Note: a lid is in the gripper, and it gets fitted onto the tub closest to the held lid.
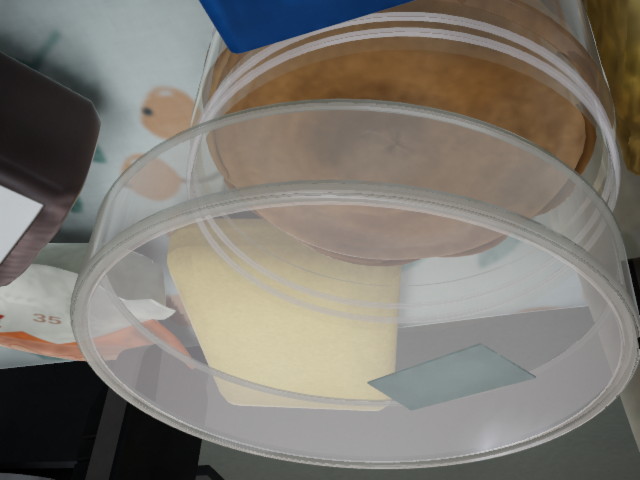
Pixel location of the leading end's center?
(352, 291)
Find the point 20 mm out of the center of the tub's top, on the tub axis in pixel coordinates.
(396, 296)
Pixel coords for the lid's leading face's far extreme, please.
(355, 401)
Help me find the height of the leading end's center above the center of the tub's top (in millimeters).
24.2 mm
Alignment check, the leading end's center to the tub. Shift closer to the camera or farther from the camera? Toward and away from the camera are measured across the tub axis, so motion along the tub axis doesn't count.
Farther
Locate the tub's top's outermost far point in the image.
(390, 324)
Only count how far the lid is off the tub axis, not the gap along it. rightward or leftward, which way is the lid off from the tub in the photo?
leftward
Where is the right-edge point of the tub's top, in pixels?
(614, 214)
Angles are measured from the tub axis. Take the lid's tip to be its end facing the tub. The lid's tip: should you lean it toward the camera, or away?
away
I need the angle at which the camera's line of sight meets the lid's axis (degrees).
57°
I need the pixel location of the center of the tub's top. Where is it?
(396, 209)
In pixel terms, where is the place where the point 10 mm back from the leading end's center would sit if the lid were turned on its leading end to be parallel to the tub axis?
(350, 344)
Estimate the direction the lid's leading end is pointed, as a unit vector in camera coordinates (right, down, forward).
[0.07, -0.80, 0.60]
